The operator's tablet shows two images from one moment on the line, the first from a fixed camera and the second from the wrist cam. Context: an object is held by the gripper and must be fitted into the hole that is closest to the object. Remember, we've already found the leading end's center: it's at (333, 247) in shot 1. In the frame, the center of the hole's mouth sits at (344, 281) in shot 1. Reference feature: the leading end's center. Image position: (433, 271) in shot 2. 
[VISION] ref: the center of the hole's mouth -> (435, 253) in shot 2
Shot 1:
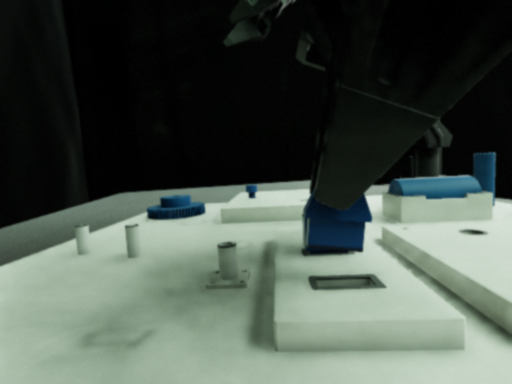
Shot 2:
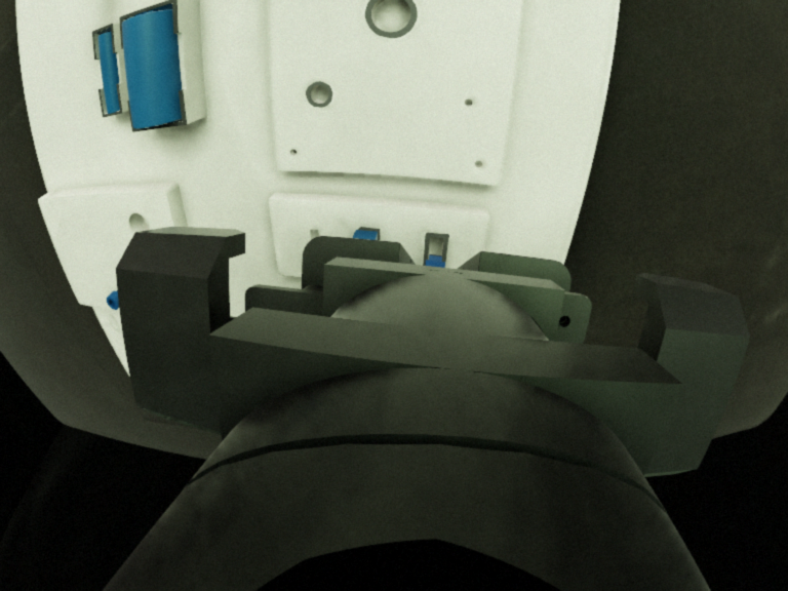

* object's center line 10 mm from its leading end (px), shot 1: (335, 218)
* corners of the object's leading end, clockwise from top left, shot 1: (305, 243), (357, 247), (362, 252), (307, 248)
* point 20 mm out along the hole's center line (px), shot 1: (342, 224)
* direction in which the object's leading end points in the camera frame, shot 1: [-0.05, 0.99, 0.09]
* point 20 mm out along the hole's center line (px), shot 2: (434, 274)
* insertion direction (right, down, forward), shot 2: [0.11, -0.60, 0.80]
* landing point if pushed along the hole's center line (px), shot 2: (434, 258)
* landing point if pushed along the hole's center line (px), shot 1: (334, 281)
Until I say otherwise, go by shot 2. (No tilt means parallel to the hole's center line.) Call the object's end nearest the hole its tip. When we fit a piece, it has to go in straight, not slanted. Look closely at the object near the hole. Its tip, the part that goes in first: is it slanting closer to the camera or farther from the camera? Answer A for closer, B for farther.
B
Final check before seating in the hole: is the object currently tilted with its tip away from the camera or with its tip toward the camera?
It is tilted with its tip 6° away from the camera.
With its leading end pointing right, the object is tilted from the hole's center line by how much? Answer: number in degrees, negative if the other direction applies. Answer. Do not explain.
0
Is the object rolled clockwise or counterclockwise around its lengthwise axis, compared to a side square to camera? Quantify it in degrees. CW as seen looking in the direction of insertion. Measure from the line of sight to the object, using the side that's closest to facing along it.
clockwise, 3°
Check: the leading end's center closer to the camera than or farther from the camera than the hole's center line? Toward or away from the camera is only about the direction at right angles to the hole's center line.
farther
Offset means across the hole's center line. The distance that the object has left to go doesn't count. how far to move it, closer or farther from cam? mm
closer, 3.4 mm
